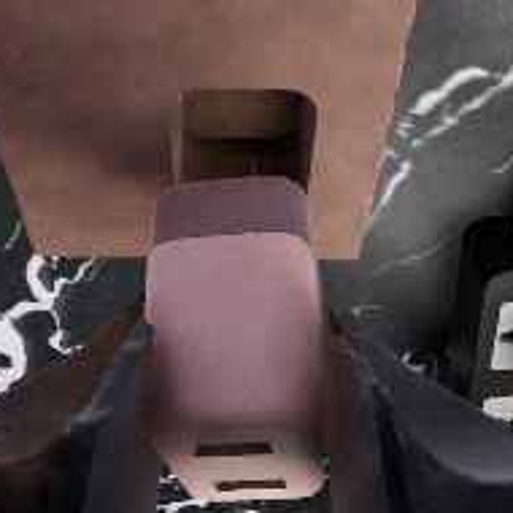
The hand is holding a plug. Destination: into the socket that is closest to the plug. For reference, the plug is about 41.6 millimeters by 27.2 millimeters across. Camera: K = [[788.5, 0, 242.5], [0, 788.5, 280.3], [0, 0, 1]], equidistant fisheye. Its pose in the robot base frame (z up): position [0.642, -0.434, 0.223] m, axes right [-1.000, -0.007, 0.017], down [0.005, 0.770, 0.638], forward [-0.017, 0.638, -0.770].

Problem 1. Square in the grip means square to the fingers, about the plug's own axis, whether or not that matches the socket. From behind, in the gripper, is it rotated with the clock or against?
against
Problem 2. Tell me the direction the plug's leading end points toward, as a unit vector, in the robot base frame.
[-0.03, -0.31, -0.95]
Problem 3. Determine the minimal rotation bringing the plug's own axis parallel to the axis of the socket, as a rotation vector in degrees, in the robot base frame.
[0, 0, 0]
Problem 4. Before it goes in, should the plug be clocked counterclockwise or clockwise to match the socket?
clockwise
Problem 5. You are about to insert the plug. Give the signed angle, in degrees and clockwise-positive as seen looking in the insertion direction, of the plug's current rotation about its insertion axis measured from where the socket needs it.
-10°
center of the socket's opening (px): [242, 163]
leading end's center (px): [244, 176]
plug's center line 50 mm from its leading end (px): [241, 407]
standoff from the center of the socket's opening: 3.2 mm
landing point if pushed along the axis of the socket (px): [244, 164]
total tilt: 1°
